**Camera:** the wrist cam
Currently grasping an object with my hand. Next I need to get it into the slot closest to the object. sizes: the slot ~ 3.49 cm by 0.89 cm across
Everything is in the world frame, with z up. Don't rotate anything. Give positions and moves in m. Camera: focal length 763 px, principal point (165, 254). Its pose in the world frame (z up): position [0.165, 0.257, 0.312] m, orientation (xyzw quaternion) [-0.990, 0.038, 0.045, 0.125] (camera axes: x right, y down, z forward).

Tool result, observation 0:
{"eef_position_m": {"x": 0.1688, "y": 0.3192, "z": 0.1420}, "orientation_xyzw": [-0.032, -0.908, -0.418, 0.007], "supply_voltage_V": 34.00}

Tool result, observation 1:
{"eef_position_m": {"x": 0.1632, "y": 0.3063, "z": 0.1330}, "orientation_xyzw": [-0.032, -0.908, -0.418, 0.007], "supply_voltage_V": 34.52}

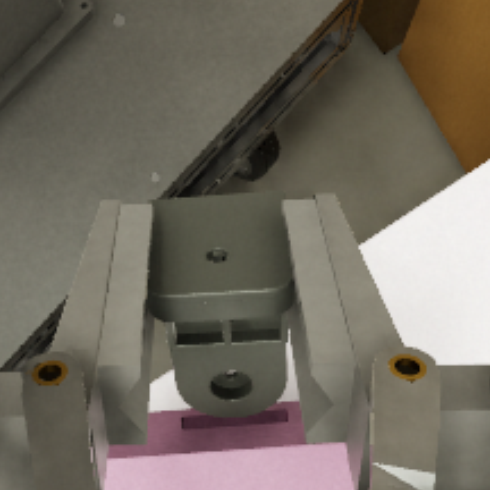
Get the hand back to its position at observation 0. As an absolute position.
{"x": 0.1688, "y": 0.3192, "z": 0.1420}
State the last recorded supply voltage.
34.52 V
